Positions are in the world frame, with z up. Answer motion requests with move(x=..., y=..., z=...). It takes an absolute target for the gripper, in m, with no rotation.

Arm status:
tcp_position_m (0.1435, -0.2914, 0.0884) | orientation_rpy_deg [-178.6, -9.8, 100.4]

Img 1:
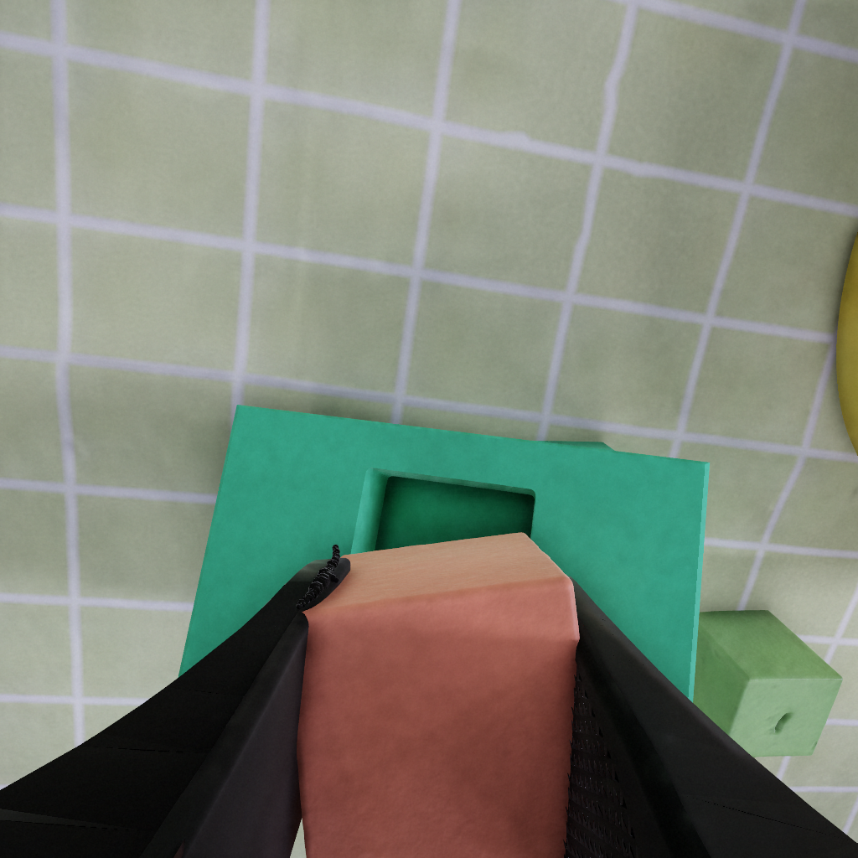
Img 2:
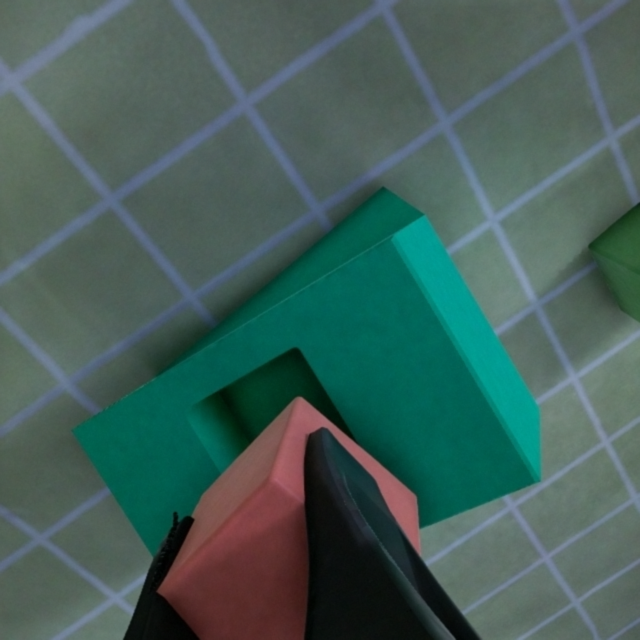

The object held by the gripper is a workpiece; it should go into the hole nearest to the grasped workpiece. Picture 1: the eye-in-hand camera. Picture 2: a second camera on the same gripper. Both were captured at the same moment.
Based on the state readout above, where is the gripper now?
(0.1435, -0.2914, 0.0884)

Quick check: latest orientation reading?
[-178.6, -9.8, 100.4]

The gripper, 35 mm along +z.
move(x=0.1435, y=-0.2914, z=0.1234)
